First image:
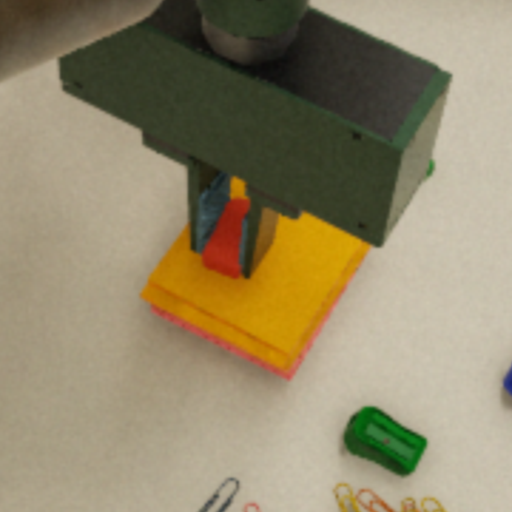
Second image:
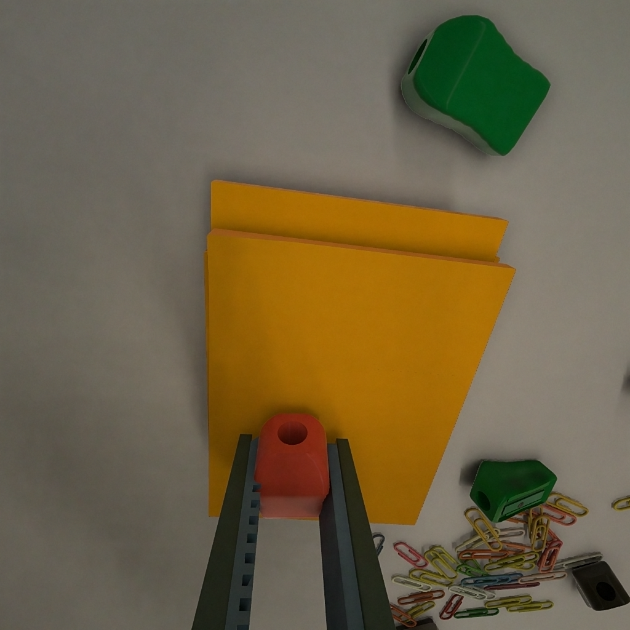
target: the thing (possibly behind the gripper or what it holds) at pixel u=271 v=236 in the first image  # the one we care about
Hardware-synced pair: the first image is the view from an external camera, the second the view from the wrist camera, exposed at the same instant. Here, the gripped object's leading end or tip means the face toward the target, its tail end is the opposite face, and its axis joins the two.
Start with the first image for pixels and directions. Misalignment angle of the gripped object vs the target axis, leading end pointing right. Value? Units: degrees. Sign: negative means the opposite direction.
1.9
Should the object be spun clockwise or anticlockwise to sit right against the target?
clockwise
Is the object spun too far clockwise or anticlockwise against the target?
anticlockwise
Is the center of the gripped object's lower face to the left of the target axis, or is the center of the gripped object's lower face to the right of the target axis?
Left
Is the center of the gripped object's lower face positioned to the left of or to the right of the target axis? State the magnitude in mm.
17 mm left
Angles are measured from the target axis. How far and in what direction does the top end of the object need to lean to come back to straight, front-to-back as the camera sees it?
4.0° away from the camera
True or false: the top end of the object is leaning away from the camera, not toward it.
False
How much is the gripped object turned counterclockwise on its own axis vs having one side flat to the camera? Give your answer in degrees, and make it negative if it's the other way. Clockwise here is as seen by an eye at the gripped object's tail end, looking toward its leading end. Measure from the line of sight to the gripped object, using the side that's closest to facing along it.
-25.8
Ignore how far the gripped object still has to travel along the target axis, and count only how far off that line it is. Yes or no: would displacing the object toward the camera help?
No
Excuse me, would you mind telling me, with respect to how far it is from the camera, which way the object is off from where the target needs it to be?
Too near the camera
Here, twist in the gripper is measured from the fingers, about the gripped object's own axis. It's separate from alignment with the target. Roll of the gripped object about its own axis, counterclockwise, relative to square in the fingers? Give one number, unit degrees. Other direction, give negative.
5.0
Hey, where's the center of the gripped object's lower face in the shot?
(235, 243)
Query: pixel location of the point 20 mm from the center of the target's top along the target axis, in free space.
(273, 213)
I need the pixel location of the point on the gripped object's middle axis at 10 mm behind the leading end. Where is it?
(235, 233)
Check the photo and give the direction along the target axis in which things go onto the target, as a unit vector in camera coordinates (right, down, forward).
[0.00, 0.53, 0.85]
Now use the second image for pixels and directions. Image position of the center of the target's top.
(336, 413)
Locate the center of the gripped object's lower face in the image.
(292, 454)
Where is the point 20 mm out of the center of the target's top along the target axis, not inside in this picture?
(344, 467)
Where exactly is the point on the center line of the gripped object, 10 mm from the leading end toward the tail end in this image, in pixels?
(292, 484)
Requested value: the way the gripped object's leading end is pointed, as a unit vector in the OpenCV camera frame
[-0.03, -0.50, 0.86]
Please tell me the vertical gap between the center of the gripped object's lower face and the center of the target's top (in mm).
4
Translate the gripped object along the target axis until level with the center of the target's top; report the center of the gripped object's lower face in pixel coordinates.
(293, 445)
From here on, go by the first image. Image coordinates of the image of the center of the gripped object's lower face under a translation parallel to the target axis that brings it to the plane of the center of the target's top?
(235, 247)
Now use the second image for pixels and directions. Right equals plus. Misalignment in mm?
-14 mm
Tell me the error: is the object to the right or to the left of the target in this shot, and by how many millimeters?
To the left, 14 millimeters
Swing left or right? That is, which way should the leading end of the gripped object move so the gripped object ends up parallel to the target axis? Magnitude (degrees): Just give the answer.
0.6 deg left
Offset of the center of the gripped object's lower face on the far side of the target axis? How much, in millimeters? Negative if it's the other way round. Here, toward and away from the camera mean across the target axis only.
12
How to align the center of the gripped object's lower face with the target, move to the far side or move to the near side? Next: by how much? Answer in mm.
12 mm to the near side
